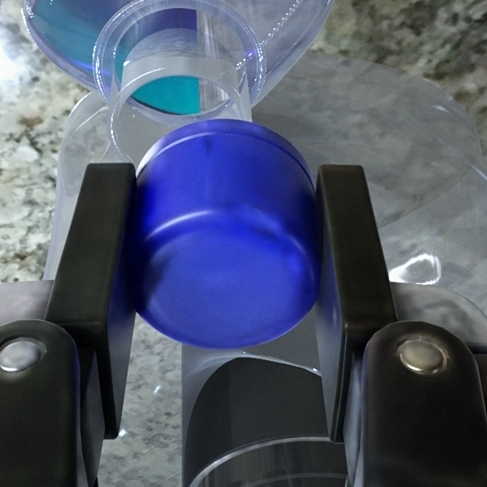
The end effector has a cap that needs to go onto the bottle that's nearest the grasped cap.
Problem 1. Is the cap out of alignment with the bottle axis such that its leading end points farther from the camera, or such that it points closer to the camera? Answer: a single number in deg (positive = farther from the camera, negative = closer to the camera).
4
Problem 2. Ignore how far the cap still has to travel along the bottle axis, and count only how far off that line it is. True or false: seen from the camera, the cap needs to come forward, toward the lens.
True
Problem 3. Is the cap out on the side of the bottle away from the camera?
Yes
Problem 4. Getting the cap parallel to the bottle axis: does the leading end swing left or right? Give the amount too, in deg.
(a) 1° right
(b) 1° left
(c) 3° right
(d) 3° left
d
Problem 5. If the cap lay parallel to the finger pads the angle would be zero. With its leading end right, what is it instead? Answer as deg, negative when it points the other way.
0
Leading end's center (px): [223, 195]
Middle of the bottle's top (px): [180, 129]
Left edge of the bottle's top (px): [106, 131]
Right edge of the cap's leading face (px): [314, 194]
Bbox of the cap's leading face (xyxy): [133, 117, 313, 263]
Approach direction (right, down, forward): [-0.05, -0.65, 0.76]
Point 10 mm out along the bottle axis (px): [180, 165]
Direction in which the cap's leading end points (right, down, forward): [0.00, -0.59, 0.81]
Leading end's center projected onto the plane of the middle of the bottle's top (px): [221, 160]
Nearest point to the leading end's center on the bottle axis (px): [180, 163]
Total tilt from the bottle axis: 5°
